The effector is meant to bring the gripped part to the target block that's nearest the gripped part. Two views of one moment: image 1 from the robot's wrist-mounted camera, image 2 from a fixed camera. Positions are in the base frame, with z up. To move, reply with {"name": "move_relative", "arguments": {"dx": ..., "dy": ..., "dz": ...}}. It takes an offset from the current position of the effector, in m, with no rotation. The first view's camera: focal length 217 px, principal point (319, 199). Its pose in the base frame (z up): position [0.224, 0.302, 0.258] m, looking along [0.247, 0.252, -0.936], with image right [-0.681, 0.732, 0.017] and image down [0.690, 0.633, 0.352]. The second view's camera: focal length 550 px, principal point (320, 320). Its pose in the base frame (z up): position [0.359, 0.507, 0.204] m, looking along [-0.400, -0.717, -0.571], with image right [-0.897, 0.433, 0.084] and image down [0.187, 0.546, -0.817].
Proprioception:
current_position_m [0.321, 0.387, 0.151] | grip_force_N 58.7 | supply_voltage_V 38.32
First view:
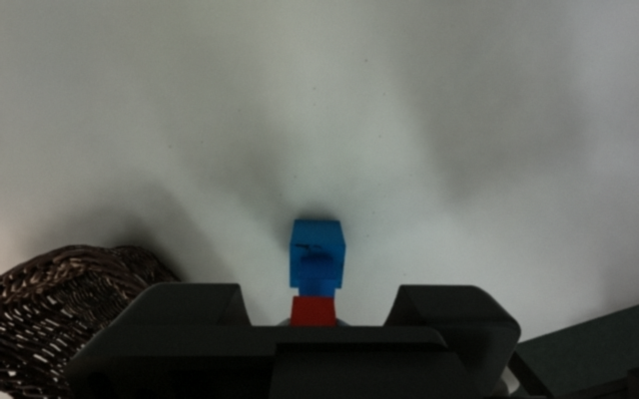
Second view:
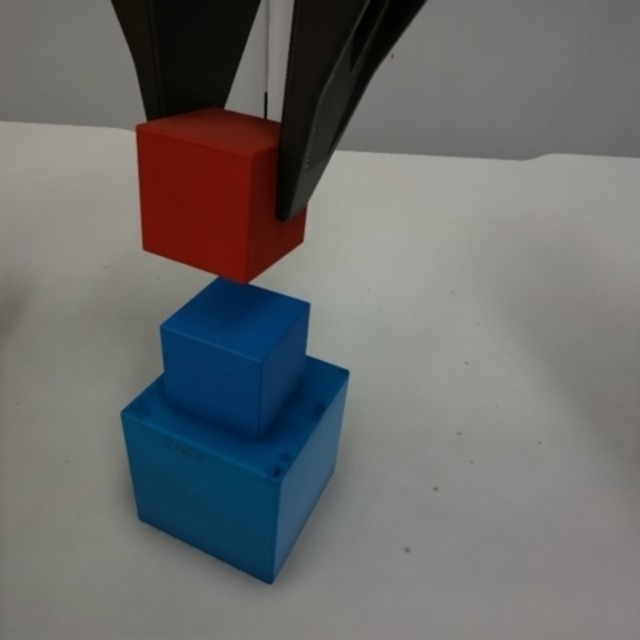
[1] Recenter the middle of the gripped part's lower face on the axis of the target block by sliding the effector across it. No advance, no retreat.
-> {"name": "move_relative", "arguments": {"dx": -0.002, "dy": 0.003, "dz": 0.000}}
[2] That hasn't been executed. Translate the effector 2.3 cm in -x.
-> {"name": "move_relative", "arguments": {"dx": -0.023, "dy": 0.000, "dz": 0.000}}
